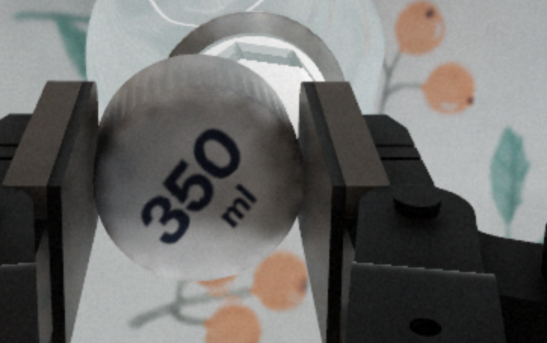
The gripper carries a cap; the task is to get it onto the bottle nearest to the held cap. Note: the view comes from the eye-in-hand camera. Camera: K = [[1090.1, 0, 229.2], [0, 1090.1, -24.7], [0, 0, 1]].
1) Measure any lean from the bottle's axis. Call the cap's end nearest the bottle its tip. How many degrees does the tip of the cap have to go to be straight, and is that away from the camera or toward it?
4°, away from the camera
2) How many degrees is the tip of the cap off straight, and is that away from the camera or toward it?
4°, toward the camera
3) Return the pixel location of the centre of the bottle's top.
(259, 135)
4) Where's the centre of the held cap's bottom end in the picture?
(194, 147)
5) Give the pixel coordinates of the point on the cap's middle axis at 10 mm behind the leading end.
(198, 175)
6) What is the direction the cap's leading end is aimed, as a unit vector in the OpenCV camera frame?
[-0.09, -0.25, 0.96]
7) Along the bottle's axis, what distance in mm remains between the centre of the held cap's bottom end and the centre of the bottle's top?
1.8 mm
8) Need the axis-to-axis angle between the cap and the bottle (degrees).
4°
